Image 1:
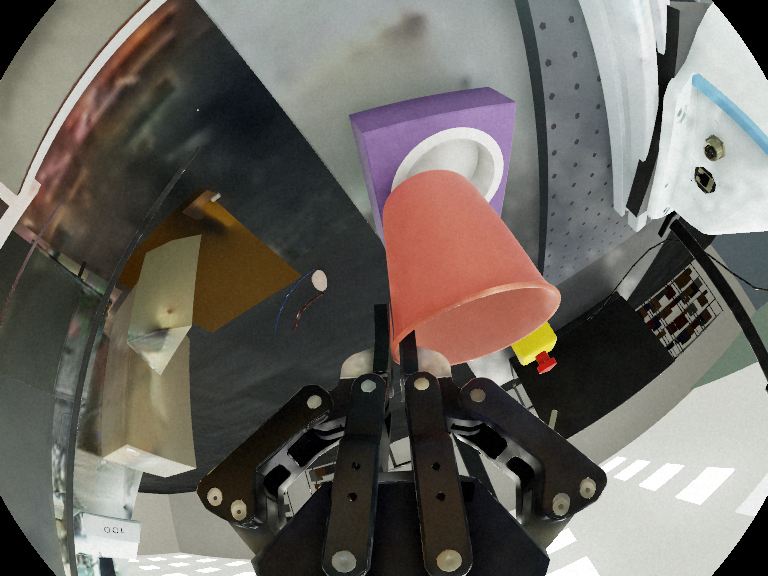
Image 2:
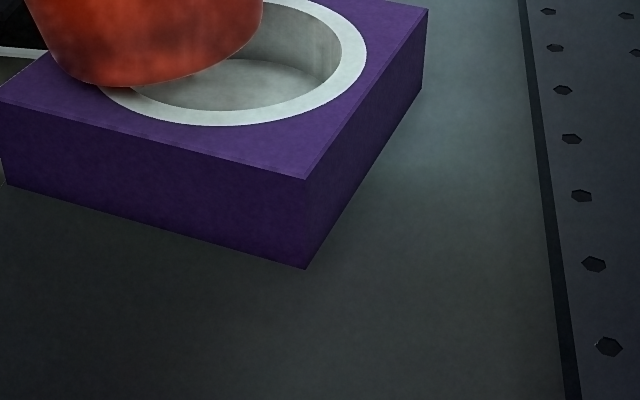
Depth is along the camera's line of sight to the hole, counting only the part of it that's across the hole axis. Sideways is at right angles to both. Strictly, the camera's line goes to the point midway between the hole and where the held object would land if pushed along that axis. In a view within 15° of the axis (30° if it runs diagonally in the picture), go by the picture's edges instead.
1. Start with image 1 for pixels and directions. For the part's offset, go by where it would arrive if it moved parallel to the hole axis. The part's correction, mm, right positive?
18.1 mm
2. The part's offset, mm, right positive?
-18.1 mm
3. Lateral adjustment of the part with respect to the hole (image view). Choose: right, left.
Right
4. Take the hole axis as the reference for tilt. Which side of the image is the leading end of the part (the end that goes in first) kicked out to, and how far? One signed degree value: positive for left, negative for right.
-8°
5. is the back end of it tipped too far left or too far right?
left
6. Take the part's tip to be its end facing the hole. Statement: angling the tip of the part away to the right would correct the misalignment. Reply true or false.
false
